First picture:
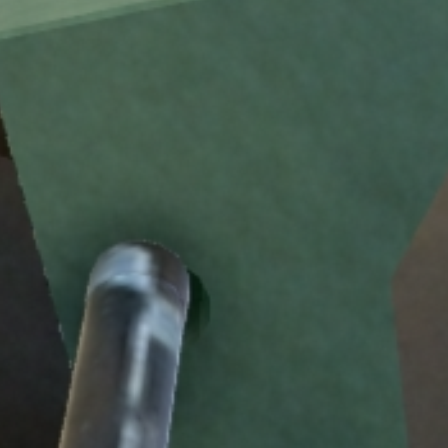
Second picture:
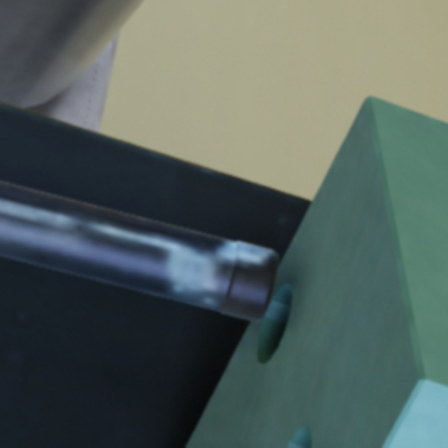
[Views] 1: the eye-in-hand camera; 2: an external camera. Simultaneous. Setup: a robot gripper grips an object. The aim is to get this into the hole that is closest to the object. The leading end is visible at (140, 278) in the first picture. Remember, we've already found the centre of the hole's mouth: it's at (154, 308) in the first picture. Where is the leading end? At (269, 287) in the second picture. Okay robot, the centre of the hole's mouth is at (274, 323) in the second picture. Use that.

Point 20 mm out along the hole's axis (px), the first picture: (145, 397)
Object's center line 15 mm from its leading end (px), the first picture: (127, 360)
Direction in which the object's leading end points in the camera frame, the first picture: [0.12, -0.60, 0.79]
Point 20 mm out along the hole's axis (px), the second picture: (152, 282)
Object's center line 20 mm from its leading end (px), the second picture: (140, 254)
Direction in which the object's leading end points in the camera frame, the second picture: [0.96, 0.25, 0.15]
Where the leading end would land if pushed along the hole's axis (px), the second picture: (290, 294)
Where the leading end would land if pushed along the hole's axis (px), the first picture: (142, 264)
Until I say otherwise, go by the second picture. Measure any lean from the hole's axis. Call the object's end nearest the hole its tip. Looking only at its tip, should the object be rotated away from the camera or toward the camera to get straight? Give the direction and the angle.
Away from the camera, 7.2°
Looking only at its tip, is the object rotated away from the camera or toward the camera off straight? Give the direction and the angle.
Toward the camera, 7.2°
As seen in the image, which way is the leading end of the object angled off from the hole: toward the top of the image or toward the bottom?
top
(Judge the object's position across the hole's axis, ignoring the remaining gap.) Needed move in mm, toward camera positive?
-3 mm
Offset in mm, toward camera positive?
3 mm
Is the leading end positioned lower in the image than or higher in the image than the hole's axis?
Higher
